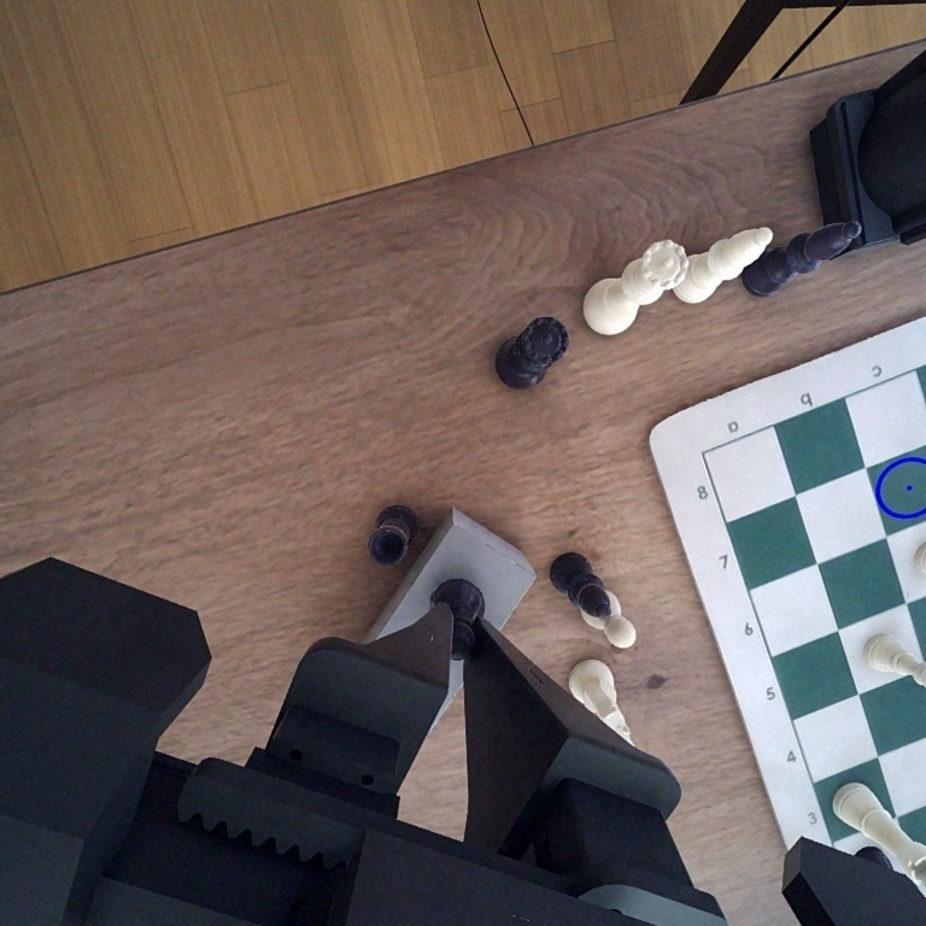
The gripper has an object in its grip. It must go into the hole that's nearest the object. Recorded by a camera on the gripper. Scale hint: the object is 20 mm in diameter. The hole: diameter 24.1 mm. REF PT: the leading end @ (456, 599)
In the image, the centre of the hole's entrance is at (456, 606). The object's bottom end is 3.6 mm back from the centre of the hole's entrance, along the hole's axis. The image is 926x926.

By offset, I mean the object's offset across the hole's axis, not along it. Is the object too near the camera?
Yes
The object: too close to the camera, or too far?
Too close
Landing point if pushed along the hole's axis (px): (456, 596)
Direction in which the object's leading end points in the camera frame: [-0.02, -0.24, 0.97]
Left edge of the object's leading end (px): (432, 600)
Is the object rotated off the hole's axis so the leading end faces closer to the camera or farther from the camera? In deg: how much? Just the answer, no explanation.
9° closer
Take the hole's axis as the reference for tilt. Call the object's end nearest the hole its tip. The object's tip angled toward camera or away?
toward
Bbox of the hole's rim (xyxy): [428, 579, 485, 634]
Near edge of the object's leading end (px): (455, 578)
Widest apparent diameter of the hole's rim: 57 px
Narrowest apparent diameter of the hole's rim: 55 px
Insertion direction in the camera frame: [-0.04, -0.08, 1.00]
